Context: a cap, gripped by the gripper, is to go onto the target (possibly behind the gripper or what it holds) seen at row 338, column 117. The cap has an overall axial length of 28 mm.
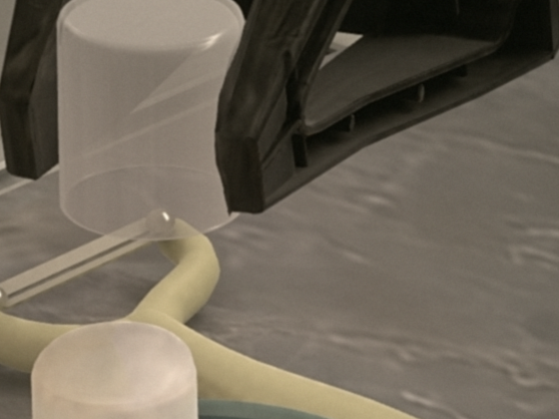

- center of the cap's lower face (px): [152, 201]
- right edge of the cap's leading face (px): [245, 200]
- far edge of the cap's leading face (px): [151, 164]
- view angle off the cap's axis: 66°
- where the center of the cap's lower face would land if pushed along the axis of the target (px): [157, 358]
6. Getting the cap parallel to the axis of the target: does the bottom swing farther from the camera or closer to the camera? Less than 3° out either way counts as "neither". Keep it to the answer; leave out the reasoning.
neither
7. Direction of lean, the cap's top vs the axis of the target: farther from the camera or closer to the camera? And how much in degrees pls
0°
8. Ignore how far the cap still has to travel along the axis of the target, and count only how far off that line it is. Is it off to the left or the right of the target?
right
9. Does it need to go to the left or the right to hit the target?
left
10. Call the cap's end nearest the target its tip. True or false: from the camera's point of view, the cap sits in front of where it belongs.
True
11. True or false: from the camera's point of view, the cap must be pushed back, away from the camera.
True
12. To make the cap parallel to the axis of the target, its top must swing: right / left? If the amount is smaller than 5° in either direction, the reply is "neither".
neither
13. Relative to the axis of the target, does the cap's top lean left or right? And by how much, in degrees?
right, 1°
